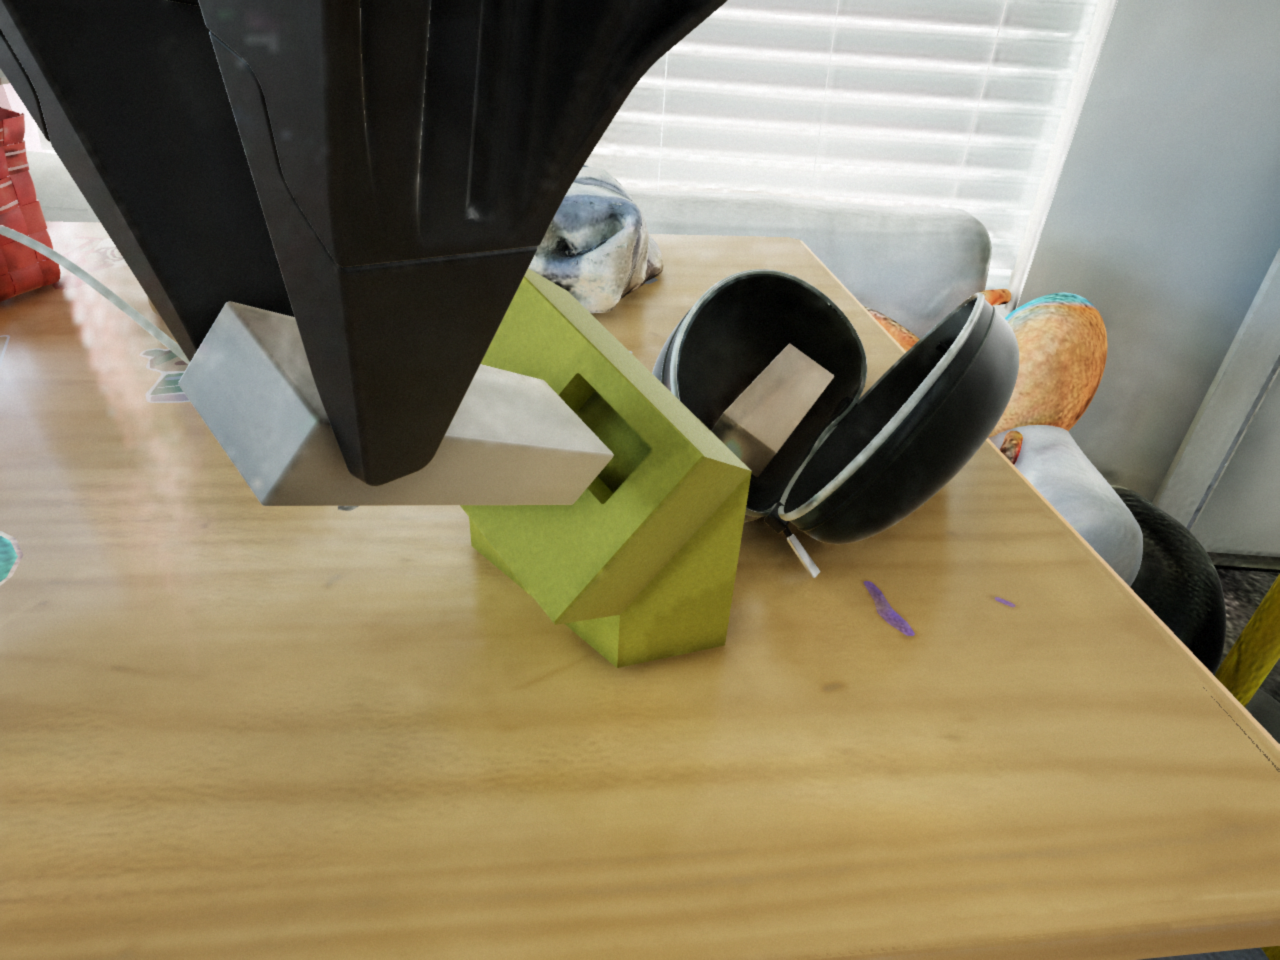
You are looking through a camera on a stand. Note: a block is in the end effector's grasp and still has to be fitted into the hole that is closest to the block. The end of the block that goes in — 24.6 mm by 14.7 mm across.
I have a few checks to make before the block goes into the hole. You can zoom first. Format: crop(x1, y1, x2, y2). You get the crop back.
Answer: crop(80, 140, 650, 710)
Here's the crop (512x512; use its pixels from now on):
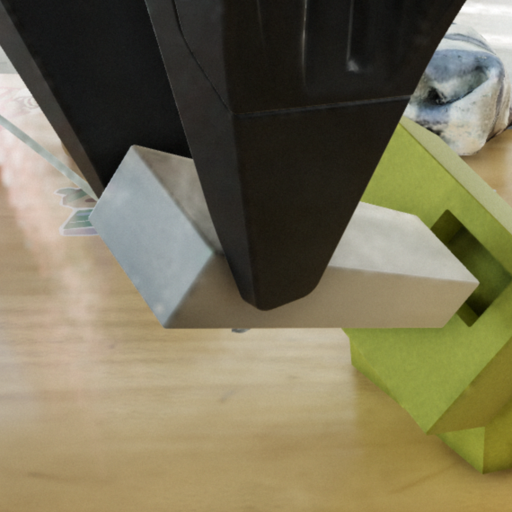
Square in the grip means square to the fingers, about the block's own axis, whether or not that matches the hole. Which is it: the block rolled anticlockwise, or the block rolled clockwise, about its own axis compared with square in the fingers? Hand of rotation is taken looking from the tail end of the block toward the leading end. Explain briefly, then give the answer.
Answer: Across its leading end, its midline runs from (411, 293) to (448, 247)
Square in the fingers, that would run from (418, 299) to (440, 242)
So it's rolled about 20° clockwise
Answer: clockwise
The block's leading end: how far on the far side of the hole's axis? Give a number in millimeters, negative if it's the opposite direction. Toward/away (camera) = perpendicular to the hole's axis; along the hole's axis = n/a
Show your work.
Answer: Leading end at (429, 271), hole at (458, 267)
Gap along the axis ≈ 12.2 mm
Pushed straight in, it lands at (455, 277)
Its miss has a component of 0.6 px further from the camera
Scale that way ≈ 3.42 px/mm
Offset = 0.6 / 3.42 = 0.2 mm
Answer: +0.2
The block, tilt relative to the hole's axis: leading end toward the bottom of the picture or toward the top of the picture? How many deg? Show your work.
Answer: Leading end at (429, 271)
50 mm back along its center line: (273, 251)
If it were straight, that would be at (277, 234)
The difference has a component of 17.4 px toward the bottom of the picture
At about 5.77 px/mm, that's 17.4 / 5.77 = 3.0 mm
Its tail end leans asin(3.0 / 50) = 3° that way, so its leading end points toward the top of the picture
Answer: 3 degrees up
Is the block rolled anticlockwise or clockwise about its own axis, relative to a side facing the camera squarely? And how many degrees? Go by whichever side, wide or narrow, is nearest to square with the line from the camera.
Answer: 36 degrees clockwise
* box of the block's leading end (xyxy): [381, 214, 481, 329]
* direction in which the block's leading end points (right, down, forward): [0.45, 0.02, 0.89]
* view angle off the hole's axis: 30 degrees
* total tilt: 3 degrees
